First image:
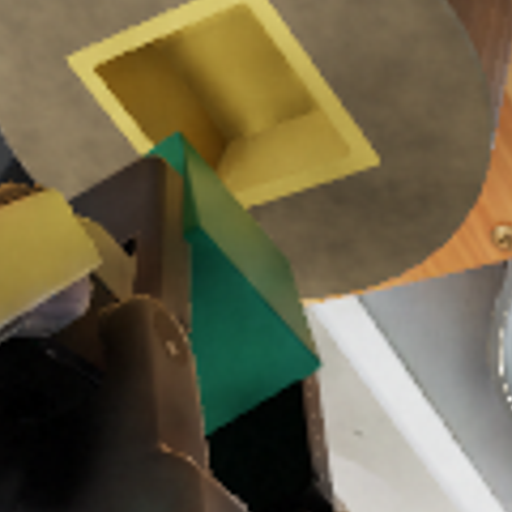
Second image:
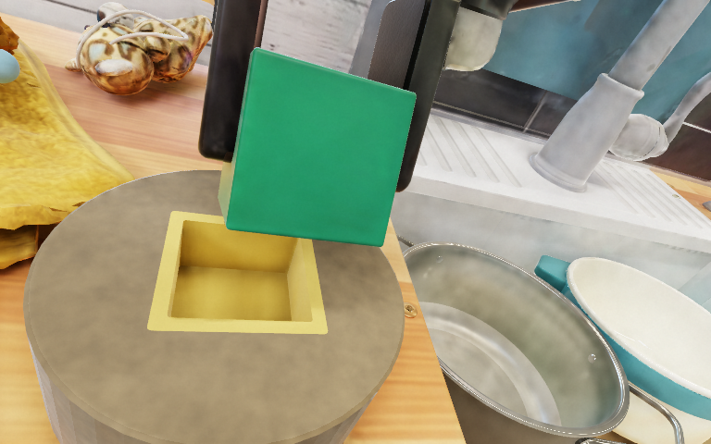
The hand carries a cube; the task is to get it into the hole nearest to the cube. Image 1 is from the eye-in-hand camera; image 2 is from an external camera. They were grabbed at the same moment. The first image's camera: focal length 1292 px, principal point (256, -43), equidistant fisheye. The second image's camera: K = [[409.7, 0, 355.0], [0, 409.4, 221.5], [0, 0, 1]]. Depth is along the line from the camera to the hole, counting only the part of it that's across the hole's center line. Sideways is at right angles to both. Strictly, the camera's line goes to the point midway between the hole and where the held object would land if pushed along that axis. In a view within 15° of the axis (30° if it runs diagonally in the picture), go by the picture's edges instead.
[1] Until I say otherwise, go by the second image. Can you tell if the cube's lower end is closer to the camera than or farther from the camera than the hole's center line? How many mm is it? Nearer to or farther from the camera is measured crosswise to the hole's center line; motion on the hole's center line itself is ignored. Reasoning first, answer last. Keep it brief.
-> The second image: leading end at (293, 221), hole at (244, 267)
The first image: leading end at (158, 249), hole at (220, 110)
Let g be the gap along the axis, d the offset away from the second image's camera, and s the offset to the right in the second image
s ≈ 7.9 mm
In the second image it looks 11.3 mm out along the axis: 0.7 g + 0.72 d - 0.04 s = 11.3
In the first image it looks 23.3 mm out along the axis: 0.67 g - 0.5 d + 0.54 s = 23.3
Solving: g = 23.4 mm, d = -6.7 mm
Answer: Closer, 6.7 mm

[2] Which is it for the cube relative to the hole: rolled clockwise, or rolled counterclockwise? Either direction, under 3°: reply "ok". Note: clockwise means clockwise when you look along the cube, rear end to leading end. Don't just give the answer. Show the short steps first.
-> Across its leading end, its midline runs from (220, 212) to (356, 230)
Matched to the hole, that would run from (220, 211) to (357, 230)
So it's rolled about 2° counterclockwise
Answer: ok

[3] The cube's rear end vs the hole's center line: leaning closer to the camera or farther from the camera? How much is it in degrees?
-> Farther, 28°
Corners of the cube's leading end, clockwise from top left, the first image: (22, 235), (178, 127), (290, 260), (140, 358)
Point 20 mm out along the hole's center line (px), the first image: (181, 191)
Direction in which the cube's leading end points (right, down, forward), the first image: [-0.14, -0.30, 0.94]
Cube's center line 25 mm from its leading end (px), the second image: (315, 100)
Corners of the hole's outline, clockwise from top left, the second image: (183, 219), (299, 232), (313, 322), (166, 317)
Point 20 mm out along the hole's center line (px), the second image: (258, 206)
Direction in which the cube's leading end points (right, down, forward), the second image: [-0.20, 0.97, 0.16]
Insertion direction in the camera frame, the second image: [-0.31, 0.75, 0.58]
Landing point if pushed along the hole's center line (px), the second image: (271, 294)
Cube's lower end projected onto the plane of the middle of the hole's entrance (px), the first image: (204, 153)
